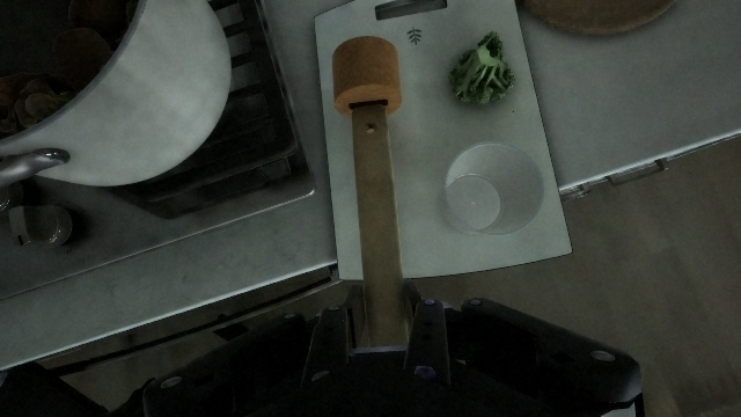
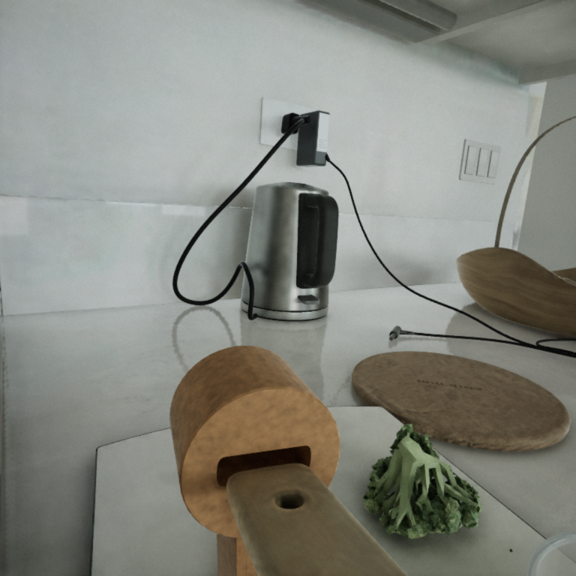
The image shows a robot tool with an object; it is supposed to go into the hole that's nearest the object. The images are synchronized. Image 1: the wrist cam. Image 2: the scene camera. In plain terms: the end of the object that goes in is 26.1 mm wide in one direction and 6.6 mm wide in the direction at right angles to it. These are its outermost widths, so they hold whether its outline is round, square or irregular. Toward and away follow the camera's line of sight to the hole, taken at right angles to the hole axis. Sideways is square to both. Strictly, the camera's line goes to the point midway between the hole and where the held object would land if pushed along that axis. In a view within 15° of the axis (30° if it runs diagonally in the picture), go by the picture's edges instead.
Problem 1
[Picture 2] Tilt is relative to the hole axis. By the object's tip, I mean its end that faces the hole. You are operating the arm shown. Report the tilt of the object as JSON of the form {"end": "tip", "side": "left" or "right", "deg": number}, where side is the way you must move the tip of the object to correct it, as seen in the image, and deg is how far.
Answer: {"end": "tip", "side": "right", "deg": 5}

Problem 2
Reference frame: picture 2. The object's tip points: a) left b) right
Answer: a

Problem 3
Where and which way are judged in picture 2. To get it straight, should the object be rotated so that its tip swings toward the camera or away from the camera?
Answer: Toward the camera

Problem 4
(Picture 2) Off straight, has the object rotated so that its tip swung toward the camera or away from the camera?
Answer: Away from the camera

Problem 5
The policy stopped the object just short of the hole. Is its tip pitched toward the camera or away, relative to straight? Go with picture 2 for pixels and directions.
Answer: Its tip is pitched away from the camera.

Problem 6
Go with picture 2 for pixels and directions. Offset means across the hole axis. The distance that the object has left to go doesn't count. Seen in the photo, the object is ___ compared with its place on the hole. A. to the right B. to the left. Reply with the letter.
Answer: B

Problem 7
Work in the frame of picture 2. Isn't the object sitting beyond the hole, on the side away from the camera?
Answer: Yes

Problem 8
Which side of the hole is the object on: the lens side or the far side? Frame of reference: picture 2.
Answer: the far side

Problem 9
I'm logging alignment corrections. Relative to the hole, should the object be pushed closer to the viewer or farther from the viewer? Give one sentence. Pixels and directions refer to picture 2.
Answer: It should be pushed closer to the viewer.
